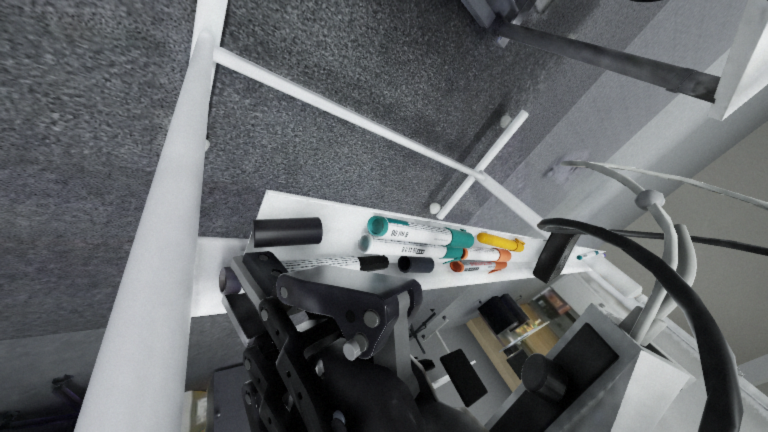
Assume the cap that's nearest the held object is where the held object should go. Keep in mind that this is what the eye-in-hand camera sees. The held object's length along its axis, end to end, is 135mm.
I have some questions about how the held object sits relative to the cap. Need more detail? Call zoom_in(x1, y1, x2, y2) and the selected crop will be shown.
zoom_in(330, 220, 430, 320)
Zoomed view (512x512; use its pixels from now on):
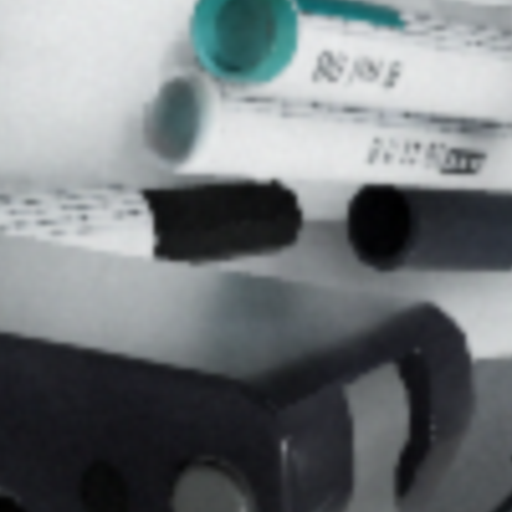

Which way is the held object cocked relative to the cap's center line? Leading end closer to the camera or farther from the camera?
farther

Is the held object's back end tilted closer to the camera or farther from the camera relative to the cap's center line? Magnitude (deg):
3° closer

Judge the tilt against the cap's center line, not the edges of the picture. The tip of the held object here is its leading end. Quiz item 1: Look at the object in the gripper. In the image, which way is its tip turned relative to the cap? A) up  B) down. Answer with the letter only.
A

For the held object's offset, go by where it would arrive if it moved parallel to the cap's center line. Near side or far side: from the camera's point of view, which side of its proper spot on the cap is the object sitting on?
Far side
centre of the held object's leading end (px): (275, 216)
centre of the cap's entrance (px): (383, 221)
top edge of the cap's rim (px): (385, 182)
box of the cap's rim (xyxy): [355, 183, 412, 259]
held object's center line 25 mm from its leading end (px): (179, 226)
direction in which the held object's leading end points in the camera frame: [0.68, 0.07, 0.73]
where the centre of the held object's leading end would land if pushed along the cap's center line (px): (365, 222)
